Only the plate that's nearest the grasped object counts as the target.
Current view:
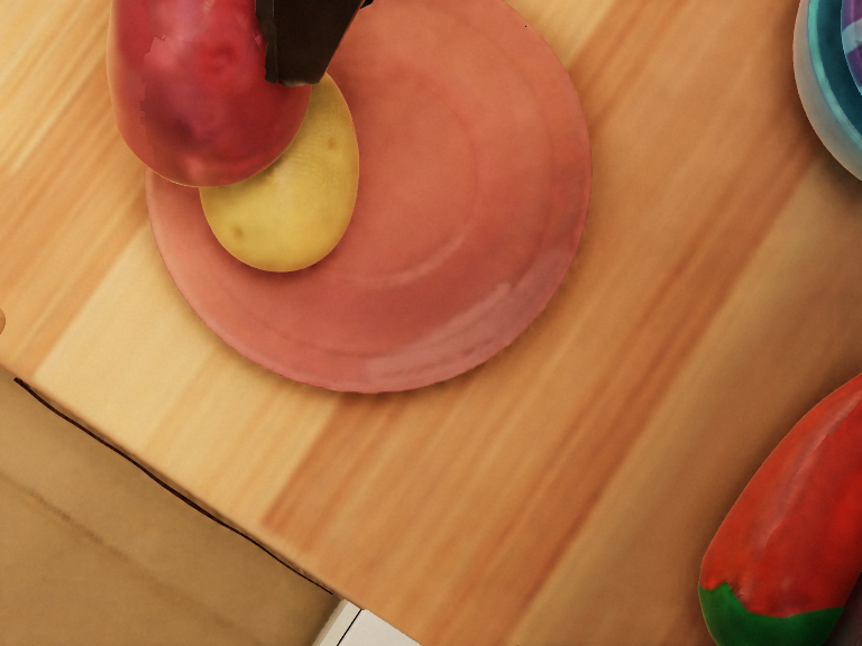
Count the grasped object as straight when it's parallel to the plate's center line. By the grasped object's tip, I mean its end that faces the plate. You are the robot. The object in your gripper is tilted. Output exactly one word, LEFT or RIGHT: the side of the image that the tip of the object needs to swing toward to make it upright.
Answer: RIGHT

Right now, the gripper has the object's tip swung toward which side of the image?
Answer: Left

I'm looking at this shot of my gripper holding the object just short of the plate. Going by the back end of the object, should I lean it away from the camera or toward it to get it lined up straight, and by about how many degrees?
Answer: Toward the camera, 9°

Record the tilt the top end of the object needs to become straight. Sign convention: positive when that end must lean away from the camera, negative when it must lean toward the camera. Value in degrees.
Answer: -9°

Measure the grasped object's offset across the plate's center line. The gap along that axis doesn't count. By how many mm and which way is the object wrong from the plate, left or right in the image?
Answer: 27.5 mm left

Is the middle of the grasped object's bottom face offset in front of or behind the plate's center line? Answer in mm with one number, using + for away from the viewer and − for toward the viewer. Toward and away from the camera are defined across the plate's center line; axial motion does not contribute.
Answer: +12.0
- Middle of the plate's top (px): x=370, y=171
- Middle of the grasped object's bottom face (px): x=216, y=95
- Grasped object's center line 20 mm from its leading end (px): x=208, y=41
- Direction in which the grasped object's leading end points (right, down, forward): [-0.09, 0.32, 0.94]
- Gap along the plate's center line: 33.8 mm
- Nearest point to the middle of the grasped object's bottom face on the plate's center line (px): x=368, y=125
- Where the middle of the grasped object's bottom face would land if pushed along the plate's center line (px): x=235, y=144
